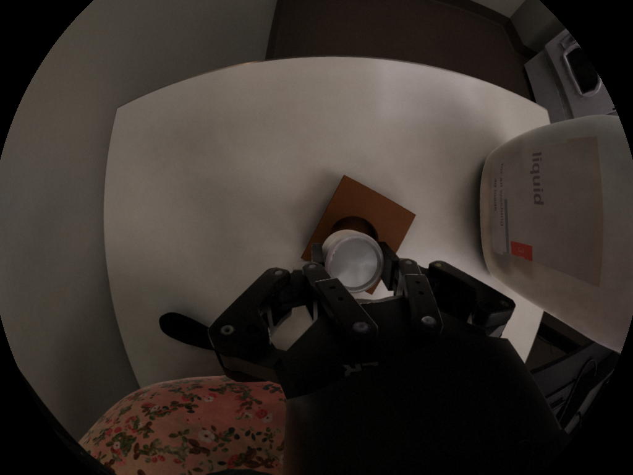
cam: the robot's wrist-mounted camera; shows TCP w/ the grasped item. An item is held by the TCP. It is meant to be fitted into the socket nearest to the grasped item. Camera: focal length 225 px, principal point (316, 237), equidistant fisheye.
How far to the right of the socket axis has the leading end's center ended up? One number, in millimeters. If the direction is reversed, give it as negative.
-6.1

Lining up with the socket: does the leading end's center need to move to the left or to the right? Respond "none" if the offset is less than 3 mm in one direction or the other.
Right

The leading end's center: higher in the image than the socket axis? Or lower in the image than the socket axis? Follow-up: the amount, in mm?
Lower, 9.7 mm

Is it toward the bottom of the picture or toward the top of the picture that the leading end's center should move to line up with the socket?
Up

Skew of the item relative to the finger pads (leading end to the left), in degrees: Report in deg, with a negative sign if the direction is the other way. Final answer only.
-1

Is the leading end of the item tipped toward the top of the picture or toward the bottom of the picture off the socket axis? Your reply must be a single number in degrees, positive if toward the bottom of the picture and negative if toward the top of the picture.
-1

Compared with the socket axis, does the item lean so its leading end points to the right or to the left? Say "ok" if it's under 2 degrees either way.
Left

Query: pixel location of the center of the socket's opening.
(353, 242)

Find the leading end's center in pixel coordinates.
(347, 257)

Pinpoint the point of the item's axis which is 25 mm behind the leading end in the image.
(352, 265)

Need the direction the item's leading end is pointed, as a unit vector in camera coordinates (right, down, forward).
[-0.02, -0.11, 0.99]

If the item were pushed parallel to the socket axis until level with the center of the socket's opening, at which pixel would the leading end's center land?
(346, 252)
